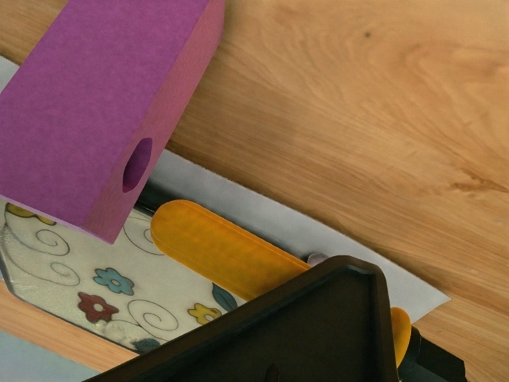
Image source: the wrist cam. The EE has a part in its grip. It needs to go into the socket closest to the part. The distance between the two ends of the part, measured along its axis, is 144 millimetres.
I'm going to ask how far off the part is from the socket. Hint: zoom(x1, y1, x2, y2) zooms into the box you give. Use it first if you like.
zoom(60, 60, 350, 350)
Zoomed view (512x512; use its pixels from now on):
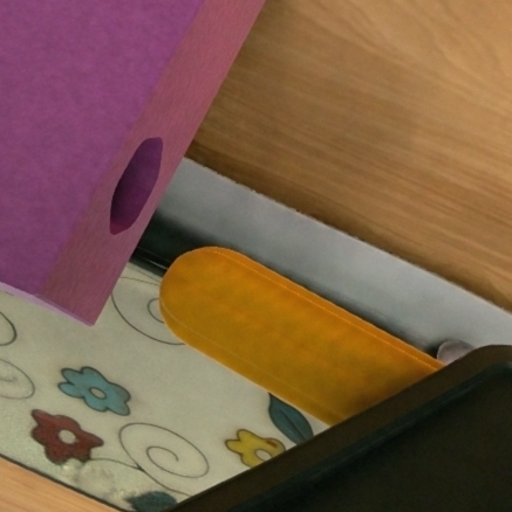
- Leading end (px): (170, 274)
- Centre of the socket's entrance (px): (137, 185)
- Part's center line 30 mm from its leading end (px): (330, 362)
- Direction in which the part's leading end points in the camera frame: [-0.88, -0.46, 0.14]
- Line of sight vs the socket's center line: 72°
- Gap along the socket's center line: 12.2 mm
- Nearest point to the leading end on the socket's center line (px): (202, 212)
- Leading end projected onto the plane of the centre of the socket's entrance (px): (101, 245)
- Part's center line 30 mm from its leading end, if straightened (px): (338, 343)

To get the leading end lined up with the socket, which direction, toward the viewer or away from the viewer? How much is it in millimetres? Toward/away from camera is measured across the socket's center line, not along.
Away, 3.8 mm

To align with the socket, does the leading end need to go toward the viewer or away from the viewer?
Away

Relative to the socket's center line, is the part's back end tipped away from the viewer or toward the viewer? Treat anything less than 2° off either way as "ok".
Toward

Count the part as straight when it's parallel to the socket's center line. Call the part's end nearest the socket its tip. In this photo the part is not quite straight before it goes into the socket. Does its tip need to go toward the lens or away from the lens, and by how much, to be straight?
Toward the lens, 8°
